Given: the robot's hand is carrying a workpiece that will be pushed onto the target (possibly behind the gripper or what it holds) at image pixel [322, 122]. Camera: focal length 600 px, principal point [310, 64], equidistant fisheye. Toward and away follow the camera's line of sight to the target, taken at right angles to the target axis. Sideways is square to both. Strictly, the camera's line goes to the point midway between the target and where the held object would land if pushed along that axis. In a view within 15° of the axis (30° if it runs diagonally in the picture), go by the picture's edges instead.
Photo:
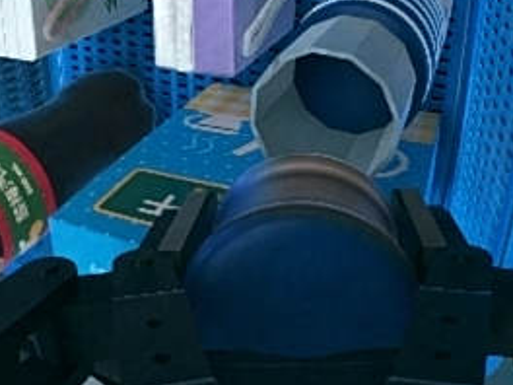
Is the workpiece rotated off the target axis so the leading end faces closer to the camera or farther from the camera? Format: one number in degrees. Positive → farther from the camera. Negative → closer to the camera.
+14
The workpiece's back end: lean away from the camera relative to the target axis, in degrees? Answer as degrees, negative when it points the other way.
-14
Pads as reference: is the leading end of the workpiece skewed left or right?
Right
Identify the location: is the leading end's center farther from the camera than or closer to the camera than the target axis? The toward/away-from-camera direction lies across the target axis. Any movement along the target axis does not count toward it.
Farther
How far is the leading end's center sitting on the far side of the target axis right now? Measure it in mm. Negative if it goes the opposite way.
+24.4
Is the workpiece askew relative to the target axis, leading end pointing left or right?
Left
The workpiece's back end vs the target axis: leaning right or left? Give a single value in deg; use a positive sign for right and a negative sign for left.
+10
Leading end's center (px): [304, 238]
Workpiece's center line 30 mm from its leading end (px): [301, 302]
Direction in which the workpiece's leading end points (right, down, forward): [0.02, -0.18, 0.98]
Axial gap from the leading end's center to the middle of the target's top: 14.5 mm
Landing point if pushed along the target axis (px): [319, 210]
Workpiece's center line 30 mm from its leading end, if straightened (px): [265, 313]
